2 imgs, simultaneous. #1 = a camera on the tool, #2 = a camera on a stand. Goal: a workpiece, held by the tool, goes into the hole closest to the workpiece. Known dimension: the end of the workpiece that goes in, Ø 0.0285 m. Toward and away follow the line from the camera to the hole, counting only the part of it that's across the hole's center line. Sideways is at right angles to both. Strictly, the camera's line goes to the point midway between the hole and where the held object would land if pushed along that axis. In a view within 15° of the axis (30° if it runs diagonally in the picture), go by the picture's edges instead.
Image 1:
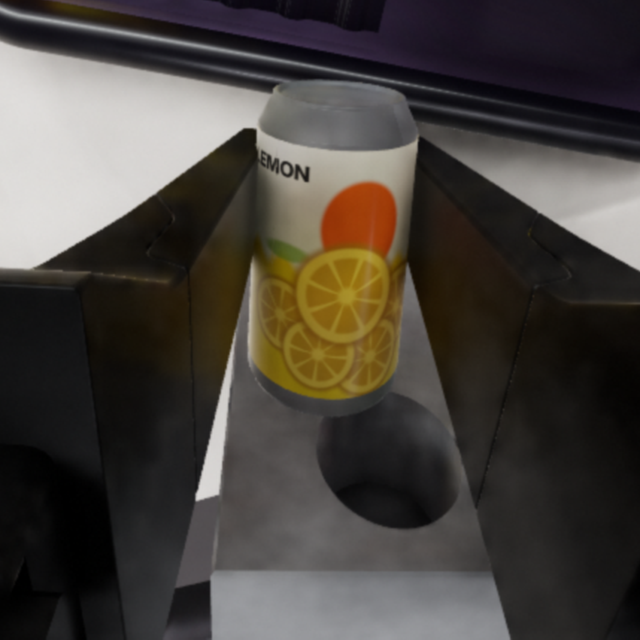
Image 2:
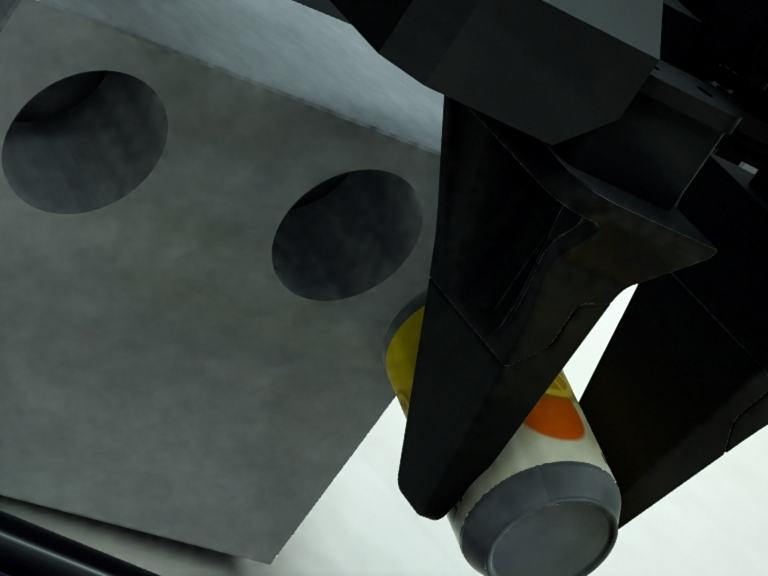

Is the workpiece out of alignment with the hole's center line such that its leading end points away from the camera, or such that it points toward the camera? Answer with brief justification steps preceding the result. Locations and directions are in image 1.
Leading end at [321, 361]
50 mm back along its center line: [337, 106]
If it were straight, that would be at [332, 115]
The difference has a component of 11.6 px away from the camera
At about 2.01 px/mm, that's 11.6 / 2.01 = 5.8 mm
Its back end leans asin(5.8 / 50) = 7° that way, so its leading end points toward the camera
Answer: Toward

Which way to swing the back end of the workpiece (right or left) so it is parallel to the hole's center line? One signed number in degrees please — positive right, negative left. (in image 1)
0

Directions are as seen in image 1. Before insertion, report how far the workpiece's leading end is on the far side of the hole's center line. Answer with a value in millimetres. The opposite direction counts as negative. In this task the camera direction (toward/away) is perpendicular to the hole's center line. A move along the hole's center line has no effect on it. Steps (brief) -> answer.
Image 1: leading end at [321, 361], hole at [387, 450]
Image 2: leading end at [455, 330], hole at [347, 236]
Let g be the gap along the axis, d the offset away from image 1's camera, and s the offset to the right in image 1
s ≈ -14.0 mm
In image 1 it looks 11.2 mm out along the axis: 0.65 g + 0.76 d + 0.06 s = 11.2
In image 2 it looks 7.6 mm across the axis (right is positive): -0.94 d - 0.33 s = 7.6
Solving: g = 22.2 mm, d = -3.2 mm
Answer: -3.2

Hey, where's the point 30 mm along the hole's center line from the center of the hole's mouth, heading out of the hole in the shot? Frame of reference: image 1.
[398, 326]

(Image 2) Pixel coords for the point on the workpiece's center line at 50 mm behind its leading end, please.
[546, 537]

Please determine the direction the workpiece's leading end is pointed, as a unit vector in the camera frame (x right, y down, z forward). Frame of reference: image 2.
[-0.28, -0.68, 0.68]

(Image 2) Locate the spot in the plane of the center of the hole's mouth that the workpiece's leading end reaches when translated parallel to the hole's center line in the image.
[408, 255]

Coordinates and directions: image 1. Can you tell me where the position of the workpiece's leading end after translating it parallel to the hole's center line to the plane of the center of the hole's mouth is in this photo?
[317, 452]

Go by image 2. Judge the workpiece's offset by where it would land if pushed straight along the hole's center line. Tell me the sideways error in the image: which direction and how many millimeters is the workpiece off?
Right, 7.5 mm

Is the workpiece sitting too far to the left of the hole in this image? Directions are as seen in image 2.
No
